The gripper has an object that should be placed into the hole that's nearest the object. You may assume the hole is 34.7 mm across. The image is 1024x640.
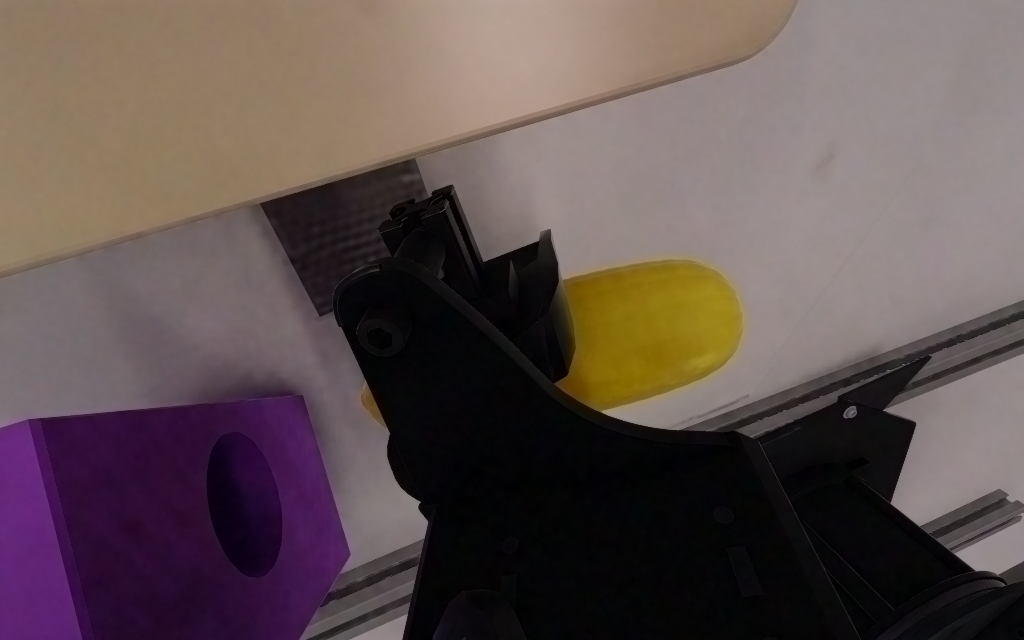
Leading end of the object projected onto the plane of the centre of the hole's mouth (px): (239, 442)
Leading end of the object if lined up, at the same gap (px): (376, 455)
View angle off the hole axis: 66°
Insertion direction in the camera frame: [-0.94, 0.31, -0.15]
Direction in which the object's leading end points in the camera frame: [-0.95, 0.26, 0.16]
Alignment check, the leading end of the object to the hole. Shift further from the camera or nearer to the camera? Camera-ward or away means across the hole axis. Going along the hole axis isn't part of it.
Nearer
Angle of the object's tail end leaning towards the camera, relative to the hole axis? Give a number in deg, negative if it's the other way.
17
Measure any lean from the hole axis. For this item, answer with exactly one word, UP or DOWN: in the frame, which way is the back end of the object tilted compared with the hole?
DOWN
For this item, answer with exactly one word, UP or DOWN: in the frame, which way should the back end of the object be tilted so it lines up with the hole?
UP
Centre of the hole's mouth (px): (249, 500)
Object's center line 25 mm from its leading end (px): (451, 377)
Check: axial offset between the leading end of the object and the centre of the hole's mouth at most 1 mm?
No
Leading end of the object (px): (362, 400)
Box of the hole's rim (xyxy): [206, 432, 282, 577]
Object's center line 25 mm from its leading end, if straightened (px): (454, 369)
